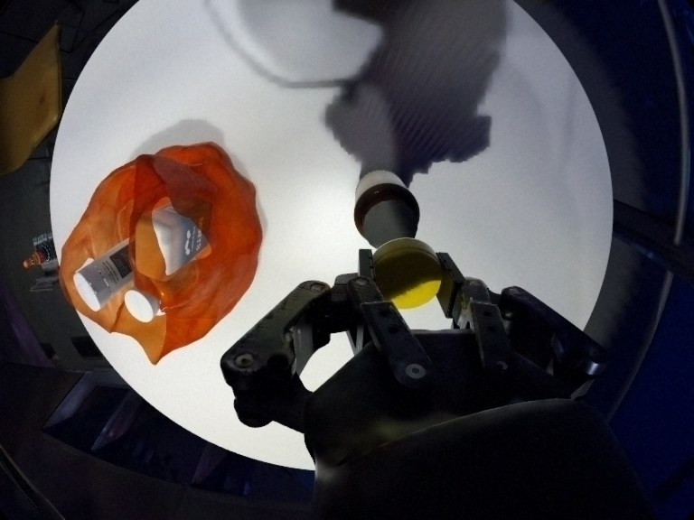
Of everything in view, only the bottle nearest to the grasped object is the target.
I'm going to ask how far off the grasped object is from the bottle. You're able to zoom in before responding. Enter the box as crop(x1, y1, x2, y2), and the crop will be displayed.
crop(340, 170, 520, 350)
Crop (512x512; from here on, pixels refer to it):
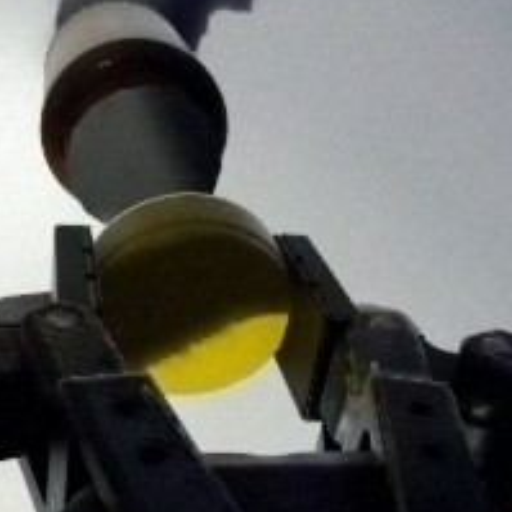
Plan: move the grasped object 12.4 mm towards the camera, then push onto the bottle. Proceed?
Not yet. Swing the grasped object's tail end 3 degrees right and 11 degrees towards the camera, pivoting on its leading end. Then make that move, and push it straight on.
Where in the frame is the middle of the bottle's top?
(144, 163)
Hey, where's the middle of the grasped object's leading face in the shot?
(181, 277)
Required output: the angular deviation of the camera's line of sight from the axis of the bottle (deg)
19 degrees
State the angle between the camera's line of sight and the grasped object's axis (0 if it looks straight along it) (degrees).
39 degrees
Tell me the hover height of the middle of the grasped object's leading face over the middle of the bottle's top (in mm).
36.5 mm
